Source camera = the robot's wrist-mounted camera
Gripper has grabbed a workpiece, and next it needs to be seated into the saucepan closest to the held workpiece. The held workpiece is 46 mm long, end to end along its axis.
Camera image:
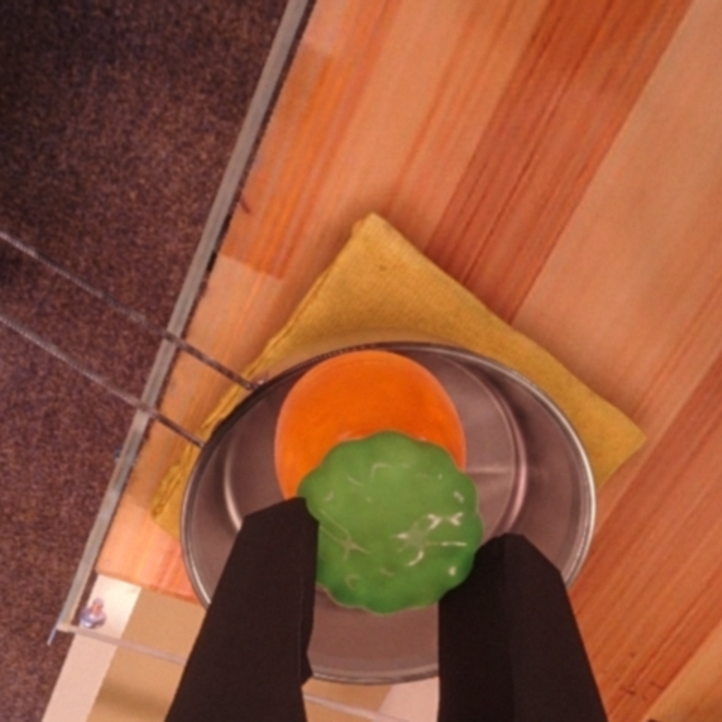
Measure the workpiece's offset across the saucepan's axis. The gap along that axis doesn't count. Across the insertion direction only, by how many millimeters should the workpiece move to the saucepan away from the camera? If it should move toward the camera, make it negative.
+30.6 mm
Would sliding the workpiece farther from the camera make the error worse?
No
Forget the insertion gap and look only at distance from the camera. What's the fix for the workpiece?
Move it away from the camera.
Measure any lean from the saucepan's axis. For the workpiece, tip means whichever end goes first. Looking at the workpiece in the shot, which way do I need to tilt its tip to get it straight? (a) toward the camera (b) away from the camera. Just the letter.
a
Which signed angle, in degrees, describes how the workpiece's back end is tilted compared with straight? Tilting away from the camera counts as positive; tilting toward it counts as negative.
-3°
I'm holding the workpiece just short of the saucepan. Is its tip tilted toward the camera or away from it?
Away from the camera.
